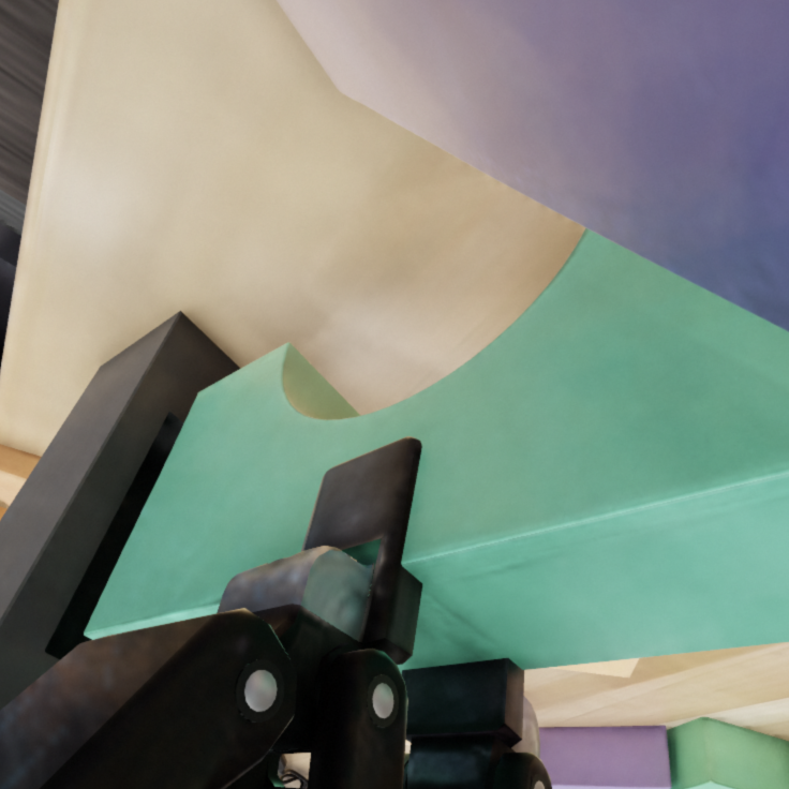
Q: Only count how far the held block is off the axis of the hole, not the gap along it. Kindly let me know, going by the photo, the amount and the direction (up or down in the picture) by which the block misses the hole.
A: Up, 2 mm
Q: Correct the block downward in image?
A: Yes
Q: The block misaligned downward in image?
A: No
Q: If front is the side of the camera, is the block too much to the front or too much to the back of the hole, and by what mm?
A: Too much to the back, 2 mm.
